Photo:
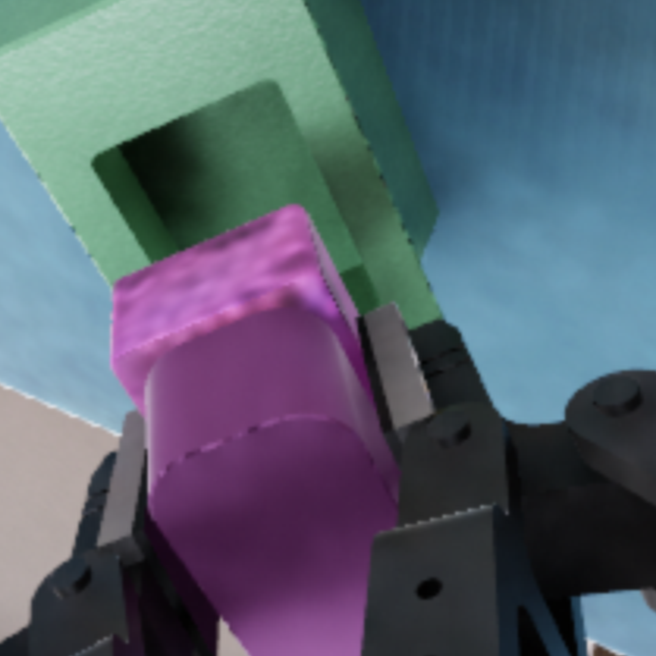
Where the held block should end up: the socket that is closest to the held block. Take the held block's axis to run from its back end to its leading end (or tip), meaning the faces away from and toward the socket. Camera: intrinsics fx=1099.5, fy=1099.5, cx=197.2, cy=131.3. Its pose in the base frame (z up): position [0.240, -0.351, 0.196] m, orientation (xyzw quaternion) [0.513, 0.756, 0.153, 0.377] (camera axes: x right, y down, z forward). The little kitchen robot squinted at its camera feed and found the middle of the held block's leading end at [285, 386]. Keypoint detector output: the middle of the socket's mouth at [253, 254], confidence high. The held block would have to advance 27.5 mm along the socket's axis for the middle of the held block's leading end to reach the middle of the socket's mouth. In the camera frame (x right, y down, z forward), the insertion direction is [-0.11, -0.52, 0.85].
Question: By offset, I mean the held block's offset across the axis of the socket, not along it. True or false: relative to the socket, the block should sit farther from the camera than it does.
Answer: False
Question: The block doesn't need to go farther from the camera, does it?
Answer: No, it doesn't.
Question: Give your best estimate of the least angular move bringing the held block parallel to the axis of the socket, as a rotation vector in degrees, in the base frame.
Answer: [-4, 3, -3]
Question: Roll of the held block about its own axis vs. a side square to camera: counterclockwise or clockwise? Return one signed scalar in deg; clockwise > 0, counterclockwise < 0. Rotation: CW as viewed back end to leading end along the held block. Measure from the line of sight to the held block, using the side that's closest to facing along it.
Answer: -15
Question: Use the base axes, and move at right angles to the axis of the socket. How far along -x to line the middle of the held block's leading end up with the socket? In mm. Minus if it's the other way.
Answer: 5.6
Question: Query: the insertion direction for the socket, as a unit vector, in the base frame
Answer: [0.30, -0.45, -0.84]
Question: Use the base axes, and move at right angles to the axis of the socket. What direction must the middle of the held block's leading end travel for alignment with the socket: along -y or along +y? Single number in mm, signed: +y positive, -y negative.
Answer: -2.8
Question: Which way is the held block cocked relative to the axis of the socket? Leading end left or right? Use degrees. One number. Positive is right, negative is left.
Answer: 2
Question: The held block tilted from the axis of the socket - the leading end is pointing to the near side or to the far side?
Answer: Far side
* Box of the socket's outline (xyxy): [86, 74, 398, 403]
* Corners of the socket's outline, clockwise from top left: [86, 158], [274, 74], [398, 338], [237, 403]
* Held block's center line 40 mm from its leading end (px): [323, 587]
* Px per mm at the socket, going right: 5.5
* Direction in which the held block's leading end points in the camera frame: [-0.05, -0.46, 0.89]
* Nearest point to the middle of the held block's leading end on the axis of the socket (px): [279, 359]
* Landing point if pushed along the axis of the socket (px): [259, 280]
